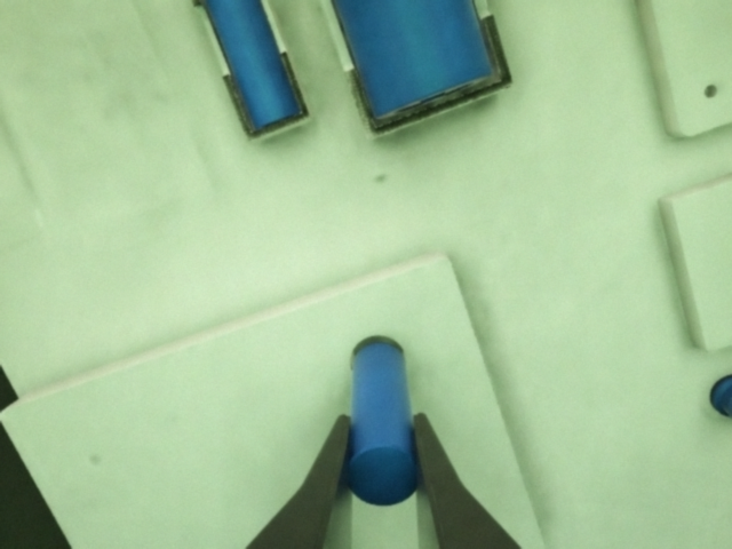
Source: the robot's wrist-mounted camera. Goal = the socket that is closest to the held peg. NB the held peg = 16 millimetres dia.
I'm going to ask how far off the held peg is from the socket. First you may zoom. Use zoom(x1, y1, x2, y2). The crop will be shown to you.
zoom(260, 290, 480, 510)
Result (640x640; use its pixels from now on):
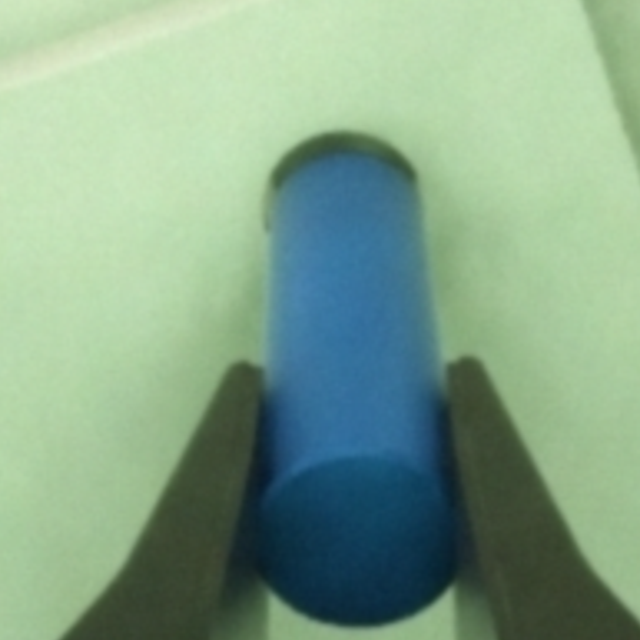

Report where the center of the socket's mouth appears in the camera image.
[343, 208]

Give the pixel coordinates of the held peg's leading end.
[347, 218]

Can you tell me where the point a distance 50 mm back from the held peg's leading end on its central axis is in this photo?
[359, 543]

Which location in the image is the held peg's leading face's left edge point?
[270, 219]

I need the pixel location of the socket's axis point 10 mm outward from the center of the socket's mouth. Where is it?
[343, 248]

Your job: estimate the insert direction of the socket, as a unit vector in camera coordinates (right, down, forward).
[0.02, -0.23, 0.97]

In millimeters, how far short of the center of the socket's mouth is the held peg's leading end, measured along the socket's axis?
2 mm

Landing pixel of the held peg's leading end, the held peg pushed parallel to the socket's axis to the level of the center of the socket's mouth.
[347, 211]

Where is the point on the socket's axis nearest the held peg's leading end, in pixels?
[343, 216]

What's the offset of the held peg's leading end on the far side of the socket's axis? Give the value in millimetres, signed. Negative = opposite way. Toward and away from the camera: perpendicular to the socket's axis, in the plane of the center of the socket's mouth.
0

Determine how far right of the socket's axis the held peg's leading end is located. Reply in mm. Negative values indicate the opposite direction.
0

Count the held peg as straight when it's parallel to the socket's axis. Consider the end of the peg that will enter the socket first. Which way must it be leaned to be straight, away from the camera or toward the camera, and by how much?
Away from the camera, 5°

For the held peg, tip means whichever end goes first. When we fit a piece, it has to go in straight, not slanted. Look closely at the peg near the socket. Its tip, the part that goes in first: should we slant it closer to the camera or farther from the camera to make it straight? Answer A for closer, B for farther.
B

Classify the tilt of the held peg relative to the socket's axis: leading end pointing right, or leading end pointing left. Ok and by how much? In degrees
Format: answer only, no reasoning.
left, 1°

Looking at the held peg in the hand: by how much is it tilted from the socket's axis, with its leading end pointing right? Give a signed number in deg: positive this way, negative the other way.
-1
